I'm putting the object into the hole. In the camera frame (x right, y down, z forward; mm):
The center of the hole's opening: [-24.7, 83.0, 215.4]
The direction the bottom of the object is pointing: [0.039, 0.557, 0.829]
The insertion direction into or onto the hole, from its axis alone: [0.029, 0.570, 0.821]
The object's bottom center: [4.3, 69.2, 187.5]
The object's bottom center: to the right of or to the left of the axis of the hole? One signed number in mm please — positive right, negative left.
29.8
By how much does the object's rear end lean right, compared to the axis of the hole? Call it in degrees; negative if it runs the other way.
-1
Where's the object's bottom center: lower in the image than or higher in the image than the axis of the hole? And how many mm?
Lower, 4.5 mm
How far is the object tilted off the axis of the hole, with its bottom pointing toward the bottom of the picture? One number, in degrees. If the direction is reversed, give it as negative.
-1
